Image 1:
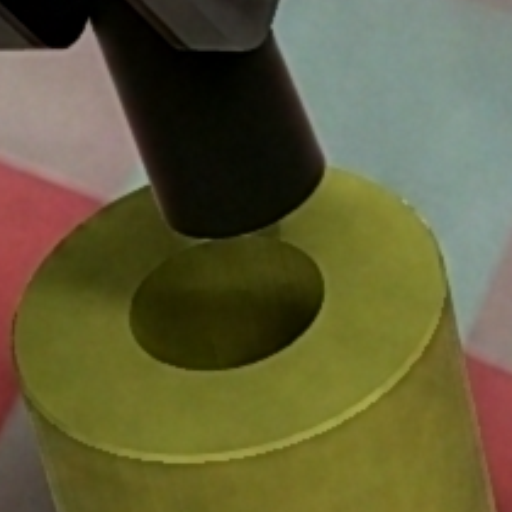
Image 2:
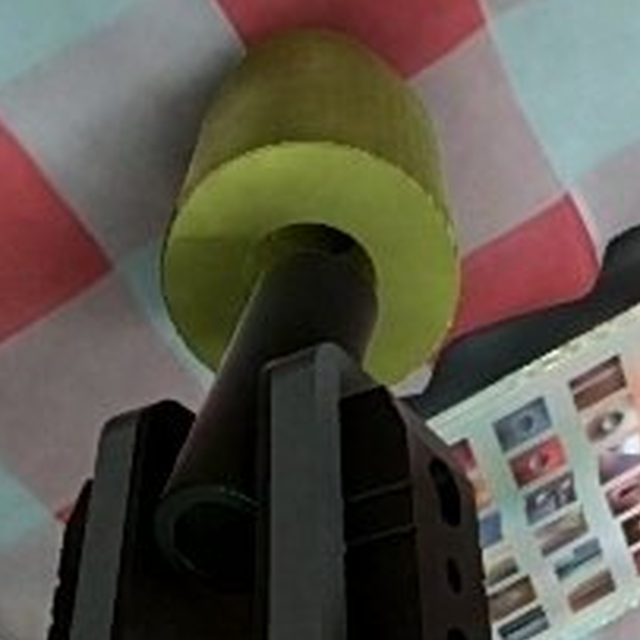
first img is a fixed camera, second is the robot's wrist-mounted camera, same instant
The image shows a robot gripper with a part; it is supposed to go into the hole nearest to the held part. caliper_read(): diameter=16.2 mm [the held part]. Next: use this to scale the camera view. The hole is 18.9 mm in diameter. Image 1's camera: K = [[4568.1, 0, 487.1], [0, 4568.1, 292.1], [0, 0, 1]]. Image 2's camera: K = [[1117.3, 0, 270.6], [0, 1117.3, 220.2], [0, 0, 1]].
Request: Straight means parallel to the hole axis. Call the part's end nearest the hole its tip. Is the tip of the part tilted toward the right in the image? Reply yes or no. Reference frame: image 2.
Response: yes
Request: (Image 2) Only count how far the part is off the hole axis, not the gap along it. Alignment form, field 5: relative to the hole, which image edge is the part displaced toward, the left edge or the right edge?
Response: Right edge
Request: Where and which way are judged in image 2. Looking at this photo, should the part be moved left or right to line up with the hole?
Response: It should be moved left.
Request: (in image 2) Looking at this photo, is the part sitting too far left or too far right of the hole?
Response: It's sitting too far right.
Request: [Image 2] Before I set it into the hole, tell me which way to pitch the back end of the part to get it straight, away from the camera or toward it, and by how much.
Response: Toward the camera by 3.0°
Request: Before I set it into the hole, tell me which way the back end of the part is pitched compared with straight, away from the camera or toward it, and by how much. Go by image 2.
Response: Away from the camera by 3.0°
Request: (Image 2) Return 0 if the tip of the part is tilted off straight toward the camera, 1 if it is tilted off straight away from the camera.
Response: 0
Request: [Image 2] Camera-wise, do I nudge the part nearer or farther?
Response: farther
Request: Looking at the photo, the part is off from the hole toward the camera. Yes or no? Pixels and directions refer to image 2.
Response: Yes
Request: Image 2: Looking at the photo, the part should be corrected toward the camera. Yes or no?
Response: No
